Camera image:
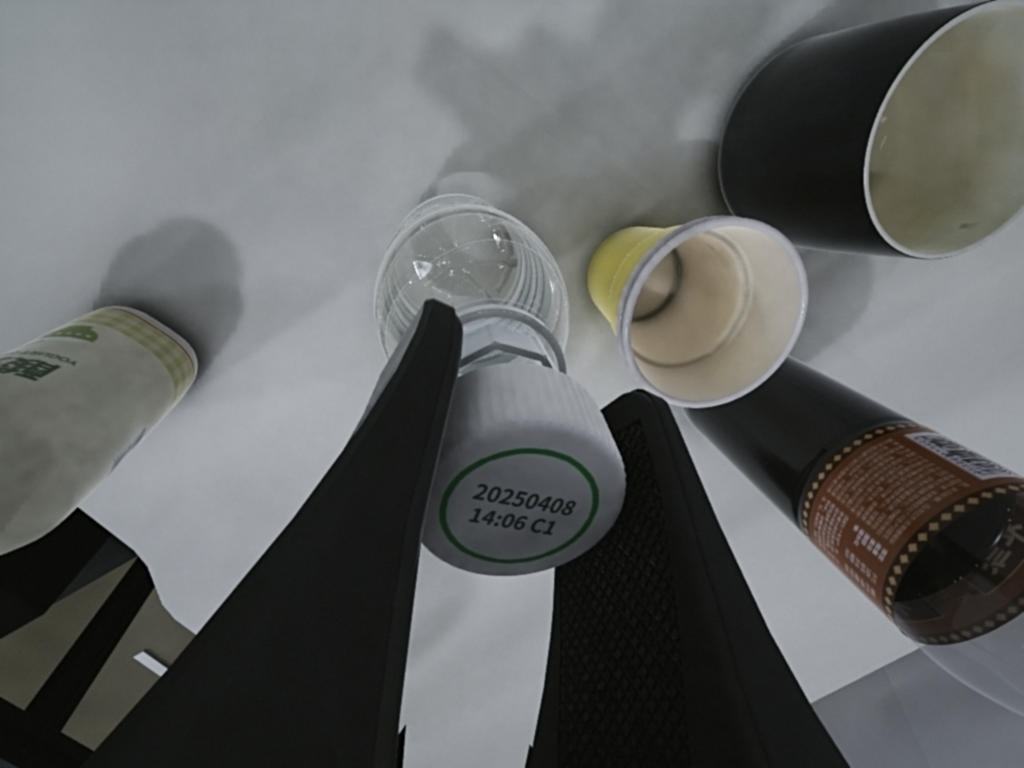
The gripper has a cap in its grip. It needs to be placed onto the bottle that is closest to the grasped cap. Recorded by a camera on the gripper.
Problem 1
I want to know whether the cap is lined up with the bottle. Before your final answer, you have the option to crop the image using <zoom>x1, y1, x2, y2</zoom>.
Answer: <zoom>390, 260, 710, 580</zoom>
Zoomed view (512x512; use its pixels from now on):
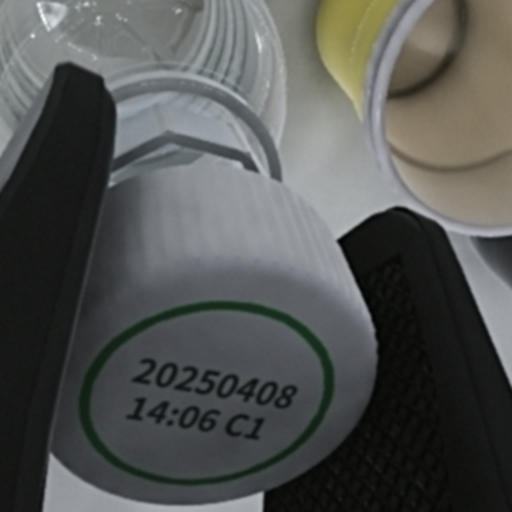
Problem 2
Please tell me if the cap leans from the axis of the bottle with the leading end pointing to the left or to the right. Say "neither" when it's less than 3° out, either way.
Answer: right
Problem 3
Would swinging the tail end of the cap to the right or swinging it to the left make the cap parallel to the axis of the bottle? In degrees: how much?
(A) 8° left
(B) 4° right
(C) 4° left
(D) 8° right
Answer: B
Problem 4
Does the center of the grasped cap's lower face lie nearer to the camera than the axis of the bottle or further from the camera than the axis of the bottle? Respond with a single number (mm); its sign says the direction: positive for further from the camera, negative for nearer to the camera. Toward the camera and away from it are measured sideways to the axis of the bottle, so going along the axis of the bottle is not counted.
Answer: 0
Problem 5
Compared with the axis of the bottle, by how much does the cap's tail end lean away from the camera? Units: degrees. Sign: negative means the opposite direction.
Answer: +8
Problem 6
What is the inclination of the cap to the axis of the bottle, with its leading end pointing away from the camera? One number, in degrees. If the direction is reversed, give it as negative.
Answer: -8
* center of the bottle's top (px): (178, 237)
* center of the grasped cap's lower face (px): (189, 295)
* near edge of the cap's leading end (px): (149, 167)
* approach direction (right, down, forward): [-0.15, -0.39, 0.91]
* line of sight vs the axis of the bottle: 27°
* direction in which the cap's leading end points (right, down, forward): [-0.12, -0.54, 0.84]
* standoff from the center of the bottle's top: 13 mm
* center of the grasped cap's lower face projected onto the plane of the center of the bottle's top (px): (172, 237)
